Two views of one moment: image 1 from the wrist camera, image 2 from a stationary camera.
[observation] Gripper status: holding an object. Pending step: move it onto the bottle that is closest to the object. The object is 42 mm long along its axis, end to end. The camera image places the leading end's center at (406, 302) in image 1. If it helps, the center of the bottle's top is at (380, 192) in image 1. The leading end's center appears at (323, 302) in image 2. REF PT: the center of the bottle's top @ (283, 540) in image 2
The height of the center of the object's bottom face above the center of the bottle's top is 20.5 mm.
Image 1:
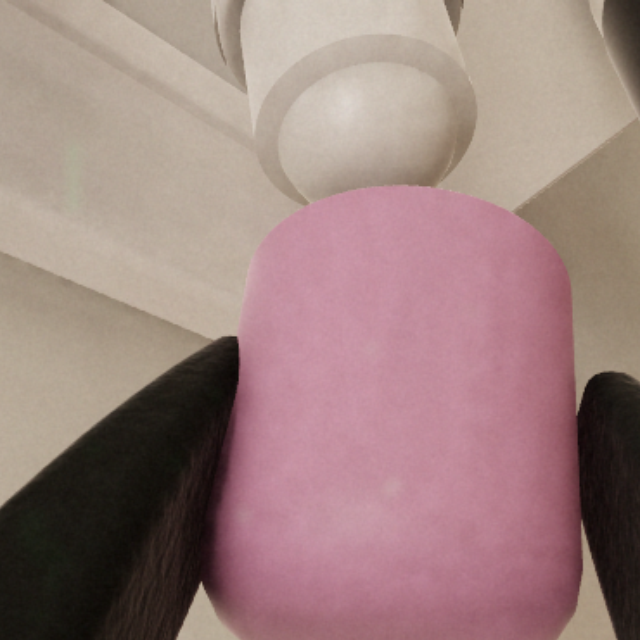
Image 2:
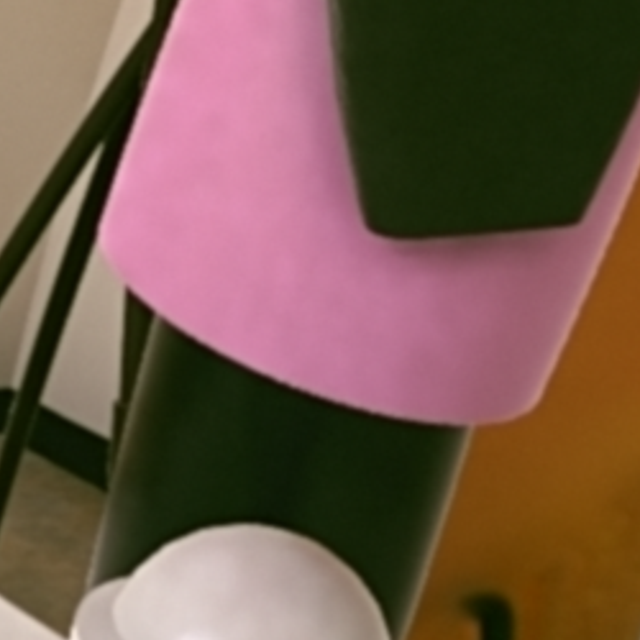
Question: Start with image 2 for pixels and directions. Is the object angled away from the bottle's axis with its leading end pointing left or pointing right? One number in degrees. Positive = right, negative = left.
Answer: -5
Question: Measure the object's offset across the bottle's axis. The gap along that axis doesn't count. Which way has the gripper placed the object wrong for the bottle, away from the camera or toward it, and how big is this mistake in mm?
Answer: Toward the camera, 1 mm.
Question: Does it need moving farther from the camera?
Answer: Yes.
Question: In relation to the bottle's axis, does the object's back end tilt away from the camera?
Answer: no
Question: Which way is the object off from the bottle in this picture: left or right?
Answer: left
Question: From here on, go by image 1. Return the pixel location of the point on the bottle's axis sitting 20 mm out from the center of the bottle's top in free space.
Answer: (408, 313)
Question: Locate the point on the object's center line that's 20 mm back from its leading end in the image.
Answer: (396, 454)
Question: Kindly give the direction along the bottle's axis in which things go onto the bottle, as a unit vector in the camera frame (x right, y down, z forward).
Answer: [-0.15, -0.84, 0.53]
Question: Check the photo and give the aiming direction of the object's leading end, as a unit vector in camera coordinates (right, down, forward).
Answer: [0.09, -0.85, 0.52]
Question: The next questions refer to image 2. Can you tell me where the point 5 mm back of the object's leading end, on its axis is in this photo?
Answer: (346, 244)
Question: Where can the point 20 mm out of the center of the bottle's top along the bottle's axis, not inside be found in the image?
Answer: (349, 314)
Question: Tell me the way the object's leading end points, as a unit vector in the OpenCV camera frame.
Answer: [-0.37, 0.92, 0.14]
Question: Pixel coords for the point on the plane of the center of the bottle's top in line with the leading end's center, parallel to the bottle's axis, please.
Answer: (255, 538)
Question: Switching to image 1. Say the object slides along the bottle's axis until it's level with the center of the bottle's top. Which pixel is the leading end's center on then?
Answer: (377, 178)
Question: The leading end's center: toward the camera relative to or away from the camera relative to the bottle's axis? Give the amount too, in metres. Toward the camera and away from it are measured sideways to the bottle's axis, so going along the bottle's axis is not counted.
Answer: 0.003 m toward
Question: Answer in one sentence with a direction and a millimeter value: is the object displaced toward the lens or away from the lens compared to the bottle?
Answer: It is displaced 3 mm toward the lens.
